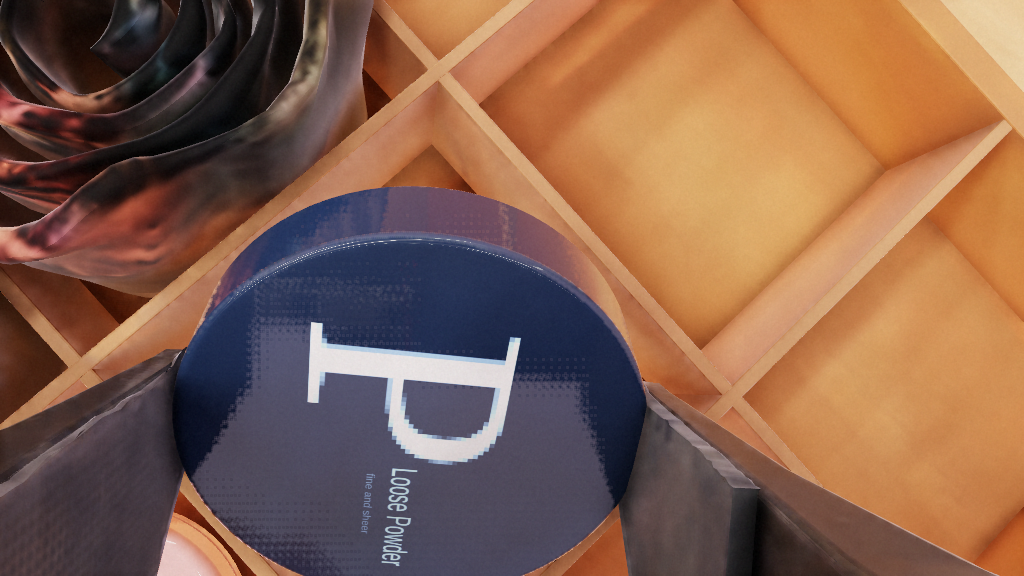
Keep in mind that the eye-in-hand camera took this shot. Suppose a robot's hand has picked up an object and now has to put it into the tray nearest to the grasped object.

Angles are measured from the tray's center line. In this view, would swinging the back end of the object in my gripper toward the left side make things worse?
Yes
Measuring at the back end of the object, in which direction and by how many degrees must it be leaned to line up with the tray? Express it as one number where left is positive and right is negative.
-2.4°
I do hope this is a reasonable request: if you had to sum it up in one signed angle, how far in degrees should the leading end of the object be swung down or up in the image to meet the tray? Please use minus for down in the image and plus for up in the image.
-38.0°
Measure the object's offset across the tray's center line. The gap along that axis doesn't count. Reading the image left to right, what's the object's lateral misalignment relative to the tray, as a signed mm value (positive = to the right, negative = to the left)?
-0.7 mm
